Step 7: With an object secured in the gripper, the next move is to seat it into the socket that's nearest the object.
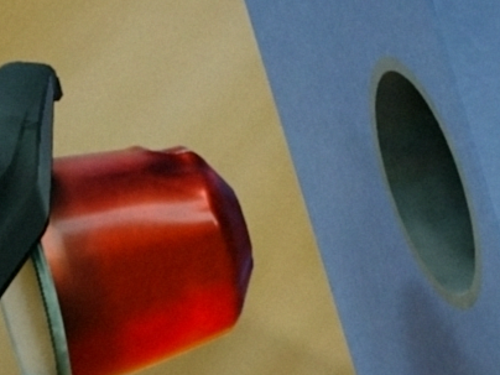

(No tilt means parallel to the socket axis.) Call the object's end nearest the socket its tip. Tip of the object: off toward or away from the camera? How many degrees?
Toward, 5°
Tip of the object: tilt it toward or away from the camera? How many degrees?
Away, 5°
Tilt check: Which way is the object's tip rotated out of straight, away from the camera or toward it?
The tip is rotated 5° toward the camera.
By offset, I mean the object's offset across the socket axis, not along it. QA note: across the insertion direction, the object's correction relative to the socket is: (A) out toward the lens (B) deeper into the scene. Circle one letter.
A
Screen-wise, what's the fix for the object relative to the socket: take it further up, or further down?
Take it further down on the screen.
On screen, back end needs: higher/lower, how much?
Lower, 4°
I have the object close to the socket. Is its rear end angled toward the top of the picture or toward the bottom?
Top
